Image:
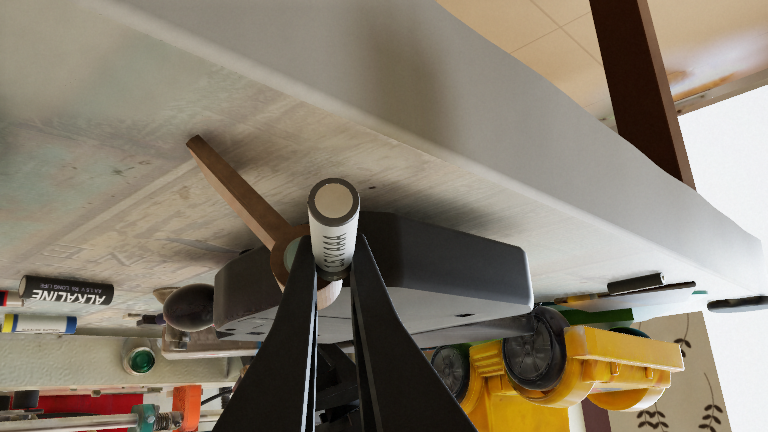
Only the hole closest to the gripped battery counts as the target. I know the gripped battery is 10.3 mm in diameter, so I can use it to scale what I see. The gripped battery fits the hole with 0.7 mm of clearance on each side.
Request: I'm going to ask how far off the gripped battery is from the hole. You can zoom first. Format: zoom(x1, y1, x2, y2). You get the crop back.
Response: zoom(240, 210, 390, 360)
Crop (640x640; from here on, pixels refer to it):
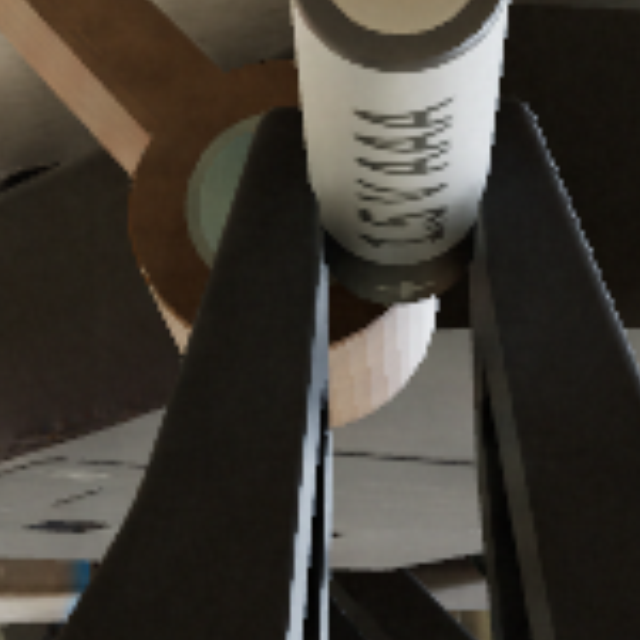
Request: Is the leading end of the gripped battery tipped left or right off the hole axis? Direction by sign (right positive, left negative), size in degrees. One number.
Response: -0.7
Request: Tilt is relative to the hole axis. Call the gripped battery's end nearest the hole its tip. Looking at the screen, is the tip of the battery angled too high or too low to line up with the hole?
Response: Too low
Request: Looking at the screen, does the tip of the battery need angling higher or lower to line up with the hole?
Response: Higher
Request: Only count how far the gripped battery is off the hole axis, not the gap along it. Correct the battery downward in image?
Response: No
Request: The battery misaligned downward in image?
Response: Yes
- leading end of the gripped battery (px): (397, 234)
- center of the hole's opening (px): (283, 203)
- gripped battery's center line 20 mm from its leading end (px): (398, 131)
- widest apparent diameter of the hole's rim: 170 px
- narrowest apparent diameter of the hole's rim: 161 px
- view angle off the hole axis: 15.0 degrees
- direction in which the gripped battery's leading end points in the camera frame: [-0.09, 0.37, 0.93]
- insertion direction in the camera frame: [-0.08, 0.32, 0.94]
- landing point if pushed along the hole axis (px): (400, 283)
